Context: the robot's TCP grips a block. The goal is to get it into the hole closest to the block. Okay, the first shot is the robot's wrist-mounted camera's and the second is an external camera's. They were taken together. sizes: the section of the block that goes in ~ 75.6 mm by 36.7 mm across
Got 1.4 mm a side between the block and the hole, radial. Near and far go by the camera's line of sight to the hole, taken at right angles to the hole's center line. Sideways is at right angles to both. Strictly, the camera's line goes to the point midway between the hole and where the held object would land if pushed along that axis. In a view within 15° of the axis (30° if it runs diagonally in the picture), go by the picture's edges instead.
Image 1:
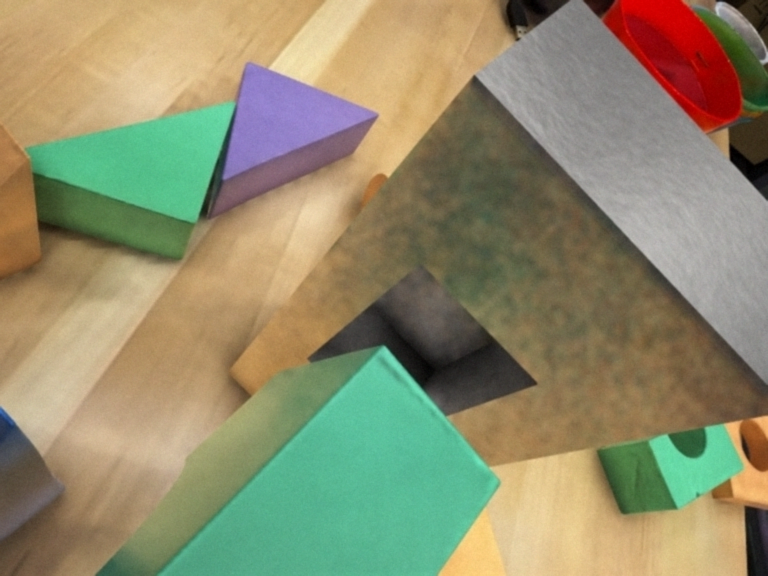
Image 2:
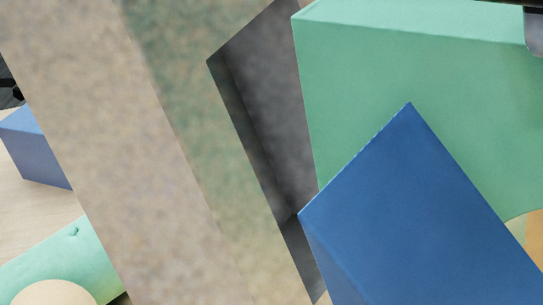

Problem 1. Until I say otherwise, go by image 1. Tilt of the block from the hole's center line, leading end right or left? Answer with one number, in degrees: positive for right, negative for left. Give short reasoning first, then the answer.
Leading end at (366, 412)
30 mm back along its center line: (279, 507)
If it were straight, that would be at (288, 511)
The difference has a component of 9.7 px left
At about 4.5 px/mm, that's 9.7 / 4.5 = 2.2 mm
Its tail end leans asin(2.2 / 30) = 4° that way, so its leading end points right
=> +4
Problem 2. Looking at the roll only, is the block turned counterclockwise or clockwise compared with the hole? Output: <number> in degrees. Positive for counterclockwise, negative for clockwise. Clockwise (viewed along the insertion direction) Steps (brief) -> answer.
Across its leading end, its midline runs from (320, 358) to (411, 464)
Matched to the hole, that would run from (317, 359) to (415, 465)
So it's rolled about 7° clockwise
=> -7
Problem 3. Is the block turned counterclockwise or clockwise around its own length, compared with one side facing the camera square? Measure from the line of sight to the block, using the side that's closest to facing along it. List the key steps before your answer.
Across its leading end, its midline runs from (320, 358) to (411, 464)
Square to the camera, that would run from (315, 362) to (420, 464)
So it's rolled about 17° clockwise
=> Clockwise
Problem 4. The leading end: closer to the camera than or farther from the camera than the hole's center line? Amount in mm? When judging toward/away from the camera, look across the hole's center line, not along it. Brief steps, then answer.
Image 1: leading end at (366, 412), hole at (399, 368)
Image 2: leading end at (352, 125), hole at (302, 148)
Let g be the gap along the axis, d the offset away from image 1's camera, and s the offset to the right in image 1
s ≈ 0.4 mm
In image 1 it looks 13.8 mm out along the axis: 0.86 g + 0.51 d = 13.8
In image 2 it looks -6.1 mm across the axis (down is positive): 0.69 d - 0.73 s = -6.1
Solving: g = 21.0 mm, d = -8.4 mm
=> 8.4 mm closer
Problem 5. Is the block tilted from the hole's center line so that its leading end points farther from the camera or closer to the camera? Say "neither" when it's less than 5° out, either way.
Closer
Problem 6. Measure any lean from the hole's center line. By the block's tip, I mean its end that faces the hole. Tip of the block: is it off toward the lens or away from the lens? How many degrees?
Toward the lens, 8°
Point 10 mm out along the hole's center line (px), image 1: (380, 393)
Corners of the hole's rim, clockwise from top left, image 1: (306, 358), (420, 262), (538, 384), (385, 437)
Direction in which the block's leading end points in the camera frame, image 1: [0.64, -0.61, 0.46]
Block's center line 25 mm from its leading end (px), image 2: (438, 141)
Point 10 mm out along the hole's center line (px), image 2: (331, 148)
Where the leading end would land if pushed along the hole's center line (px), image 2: (289, 125)
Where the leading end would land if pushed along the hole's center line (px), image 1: (410, 357)
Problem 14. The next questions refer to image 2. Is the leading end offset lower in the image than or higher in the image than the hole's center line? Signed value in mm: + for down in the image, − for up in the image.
-6.1
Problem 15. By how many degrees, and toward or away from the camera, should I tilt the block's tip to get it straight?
3 degrees, away from the camera.
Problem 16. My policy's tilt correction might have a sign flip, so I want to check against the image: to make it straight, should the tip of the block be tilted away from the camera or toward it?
The tip should be tilted away from the camera.
